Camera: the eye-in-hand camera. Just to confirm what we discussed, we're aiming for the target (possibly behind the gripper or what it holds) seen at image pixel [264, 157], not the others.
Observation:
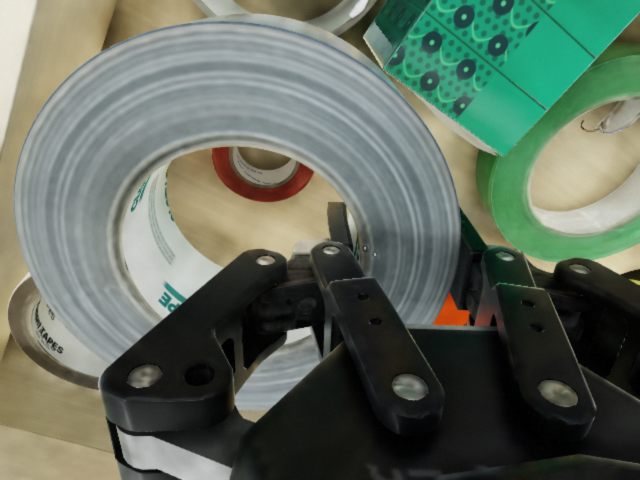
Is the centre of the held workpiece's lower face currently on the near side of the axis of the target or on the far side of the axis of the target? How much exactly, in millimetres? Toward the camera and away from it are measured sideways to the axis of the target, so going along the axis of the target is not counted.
Near side, 3.9 mm
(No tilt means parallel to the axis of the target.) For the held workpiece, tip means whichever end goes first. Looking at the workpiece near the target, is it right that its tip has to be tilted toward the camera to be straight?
Yes
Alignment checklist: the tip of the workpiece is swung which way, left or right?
right
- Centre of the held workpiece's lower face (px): [259, 200]
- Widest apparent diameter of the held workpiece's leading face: 346 px
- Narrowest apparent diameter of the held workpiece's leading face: 312 px
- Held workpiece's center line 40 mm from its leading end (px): [245, 248]
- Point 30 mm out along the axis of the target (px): [260, 185]
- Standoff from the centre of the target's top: 49.4 mm
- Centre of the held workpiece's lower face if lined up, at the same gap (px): [257, 207]
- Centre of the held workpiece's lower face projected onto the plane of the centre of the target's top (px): [266, 151]
